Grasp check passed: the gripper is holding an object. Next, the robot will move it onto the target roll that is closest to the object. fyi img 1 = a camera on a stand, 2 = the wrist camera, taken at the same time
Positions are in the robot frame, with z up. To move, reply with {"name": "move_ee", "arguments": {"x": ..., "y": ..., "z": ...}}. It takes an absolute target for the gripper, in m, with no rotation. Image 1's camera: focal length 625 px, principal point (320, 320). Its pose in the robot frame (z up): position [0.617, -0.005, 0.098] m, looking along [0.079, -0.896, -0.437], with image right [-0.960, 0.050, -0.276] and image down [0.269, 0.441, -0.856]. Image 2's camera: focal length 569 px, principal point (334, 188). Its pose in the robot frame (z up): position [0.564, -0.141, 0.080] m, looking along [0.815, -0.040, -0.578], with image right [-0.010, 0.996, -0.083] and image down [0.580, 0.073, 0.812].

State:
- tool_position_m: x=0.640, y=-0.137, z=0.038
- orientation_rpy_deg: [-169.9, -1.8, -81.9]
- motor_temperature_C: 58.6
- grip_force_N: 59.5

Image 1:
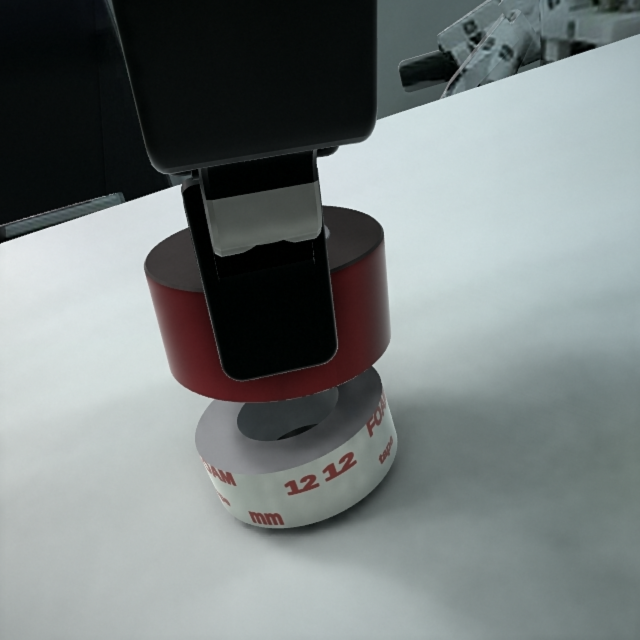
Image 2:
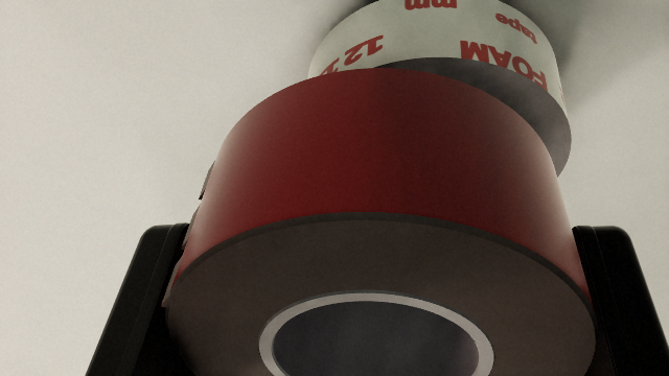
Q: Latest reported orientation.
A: [-169.9, -1.8, -81.9]
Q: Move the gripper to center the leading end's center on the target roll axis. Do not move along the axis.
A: {"name": "move_ee", "arguments": {"x": 0.642, "y": -0.128, "z": 0.038}}
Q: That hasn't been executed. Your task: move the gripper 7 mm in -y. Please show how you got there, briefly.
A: Now at x=0.640, y=-0.137, z=0.038
Move by x=0.000, y=-0.007, z=0.000
x: 0.640 + 0.000 = 0.640
y: -0.137 - 0.007 = -0.144
z: 0.038 + 0.000 = 0.038
=> {"name": "move_ee", "arguments": {"x": 0.640, "y": -0.144, "z": 0.038}}
